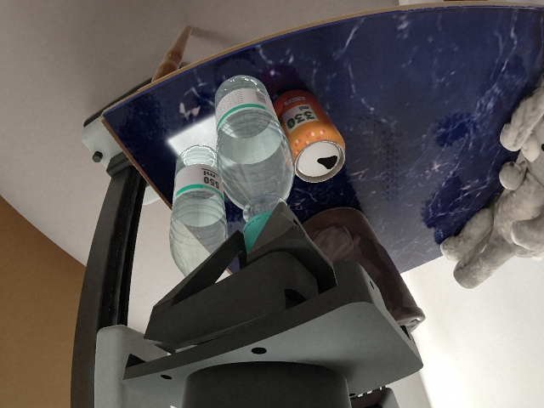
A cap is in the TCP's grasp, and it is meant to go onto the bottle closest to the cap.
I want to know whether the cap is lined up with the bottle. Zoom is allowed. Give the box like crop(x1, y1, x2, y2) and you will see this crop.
crop(200, 150, 310, 260)
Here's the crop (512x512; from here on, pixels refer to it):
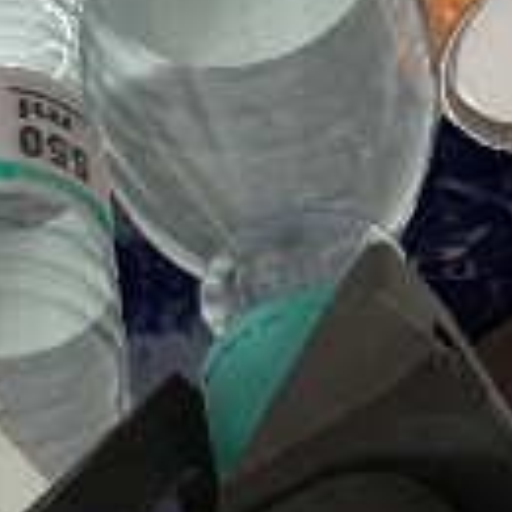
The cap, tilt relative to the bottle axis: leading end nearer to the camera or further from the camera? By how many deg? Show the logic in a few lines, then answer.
If it were straight, the cap would be seen about 53° from end-on
It's seen about 52° from end-on
Its rear end leans 53 - 52 = 1° nearer to the camera, so its leading end points further from the camera
So: 1° further
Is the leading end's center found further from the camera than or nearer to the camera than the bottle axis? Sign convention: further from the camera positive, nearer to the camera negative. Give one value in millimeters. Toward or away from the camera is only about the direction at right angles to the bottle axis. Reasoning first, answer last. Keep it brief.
Leading end at (318, 365), bottle at (305, 292)
Gap along the axis ≈ 24.2 mm
Pushed straight on, it lands at (290, 234)
Its miss has a component of 59.6 px nearer to the camera
Scale that way ≈ 4.52 px/mm
Offset = 59.6 / 4.52 = 13.2 mm
So: -13.2
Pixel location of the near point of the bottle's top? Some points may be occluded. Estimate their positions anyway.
(290, 220)
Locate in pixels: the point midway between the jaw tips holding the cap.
(300, 344)
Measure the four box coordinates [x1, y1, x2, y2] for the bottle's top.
[200, 217, 408, 359]
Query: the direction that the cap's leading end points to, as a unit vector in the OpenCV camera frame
[-0.18, -0.71, 0.68]
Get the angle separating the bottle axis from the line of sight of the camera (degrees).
49
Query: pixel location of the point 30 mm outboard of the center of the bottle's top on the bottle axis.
(341, 454)
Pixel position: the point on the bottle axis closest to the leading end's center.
(333, 420)
